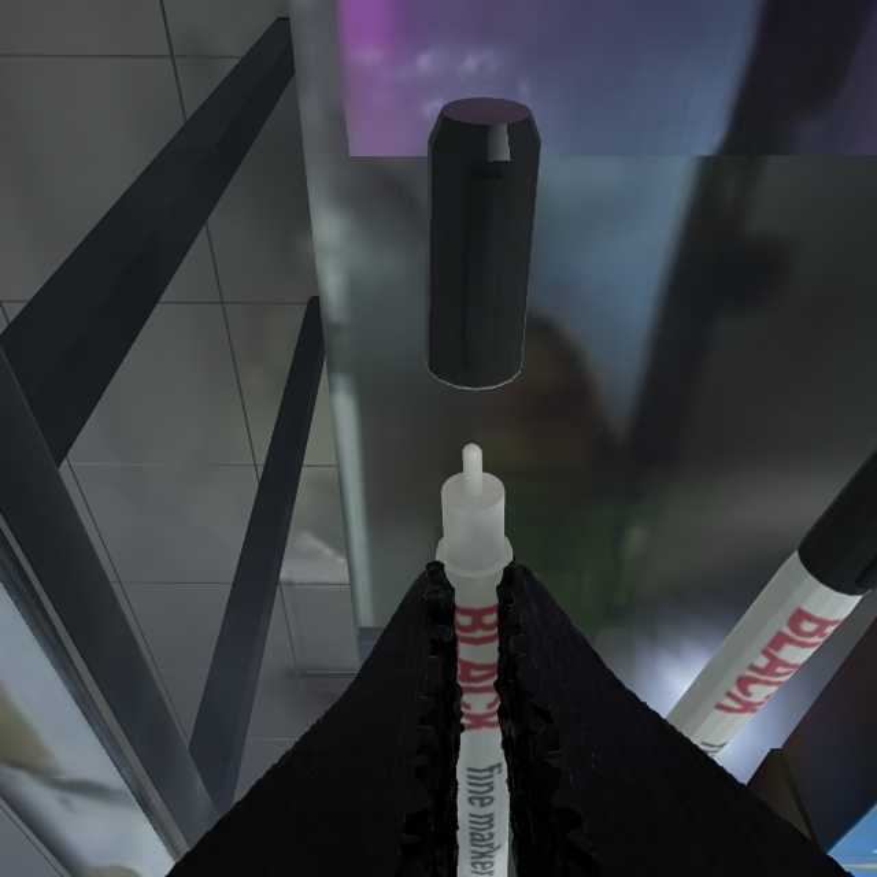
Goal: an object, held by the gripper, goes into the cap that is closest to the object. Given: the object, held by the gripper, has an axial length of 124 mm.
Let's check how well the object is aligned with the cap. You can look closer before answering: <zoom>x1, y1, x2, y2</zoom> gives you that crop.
<zoom>250, 290, 620, 660</zoom>
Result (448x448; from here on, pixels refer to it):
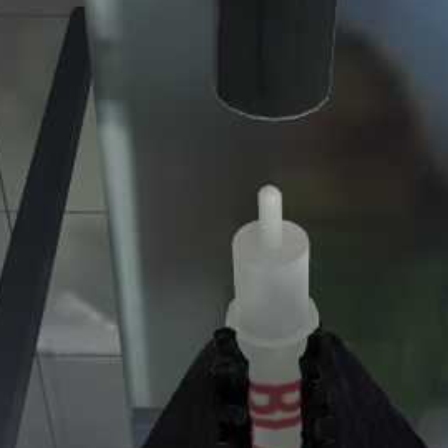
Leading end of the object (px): [269, 187]
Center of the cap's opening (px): [271, 87]
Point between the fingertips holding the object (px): [273, 371]
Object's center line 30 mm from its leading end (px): [274, 403]
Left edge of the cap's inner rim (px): [222, 85]
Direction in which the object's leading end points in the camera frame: [-0.05, -0.82, -0.57]
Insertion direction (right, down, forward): [0.01, -0.76, -0.65]
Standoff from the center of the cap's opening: 9.3 mm
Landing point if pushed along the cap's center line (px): [273, 106]
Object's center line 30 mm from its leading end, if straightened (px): [259, 383]
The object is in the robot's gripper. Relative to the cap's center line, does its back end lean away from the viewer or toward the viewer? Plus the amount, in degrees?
Toward, 5°
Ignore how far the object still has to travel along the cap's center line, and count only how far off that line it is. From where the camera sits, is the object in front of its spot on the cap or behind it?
in front
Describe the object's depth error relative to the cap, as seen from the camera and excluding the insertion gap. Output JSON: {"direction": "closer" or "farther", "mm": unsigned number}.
{"direction": "closer", "mm": 2.7}
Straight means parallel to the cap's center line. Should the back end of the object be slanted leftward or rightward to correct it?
It should be slanted leftward.
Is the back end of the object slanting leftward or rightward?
It slants rightward.
